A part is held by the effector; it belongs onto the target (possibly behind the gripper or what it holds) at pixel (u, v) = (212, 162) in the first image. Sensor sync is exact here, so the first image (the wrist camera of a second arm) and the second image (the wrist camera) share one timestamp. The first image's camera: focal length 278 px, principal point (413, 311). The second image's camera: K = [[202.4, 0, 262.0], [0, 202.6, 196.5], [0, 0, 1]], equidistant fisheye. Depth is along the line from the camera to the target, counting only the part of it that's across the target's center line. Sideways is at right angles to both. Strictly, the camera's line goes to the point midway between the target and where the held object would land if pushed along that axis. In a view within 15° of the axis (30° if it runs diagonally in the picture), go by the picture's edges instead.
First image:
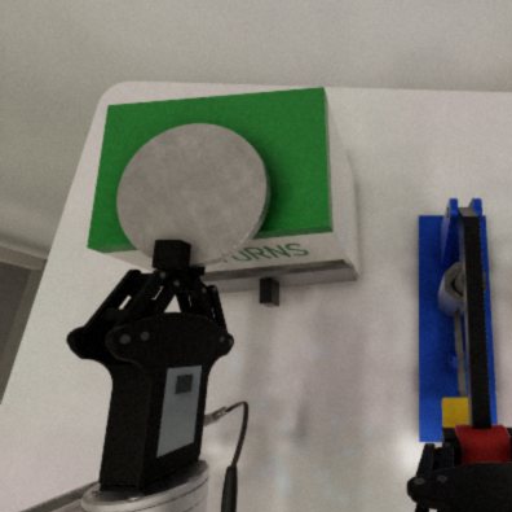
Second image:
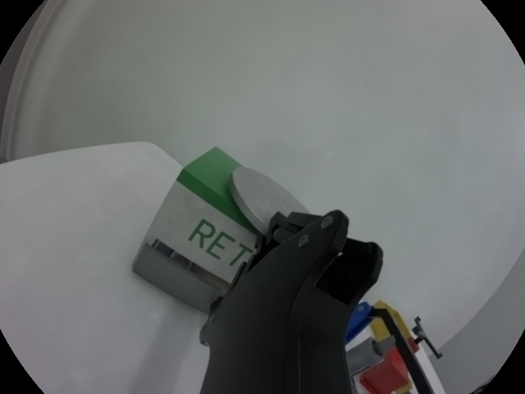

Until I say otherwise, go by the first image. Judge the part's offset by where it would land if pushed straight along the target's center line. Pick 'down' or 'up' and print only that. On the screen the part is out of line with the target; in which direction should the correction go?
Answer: up

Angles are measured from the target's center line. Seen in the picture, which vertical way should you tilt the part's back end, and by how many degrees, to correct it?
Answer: Up, 4°
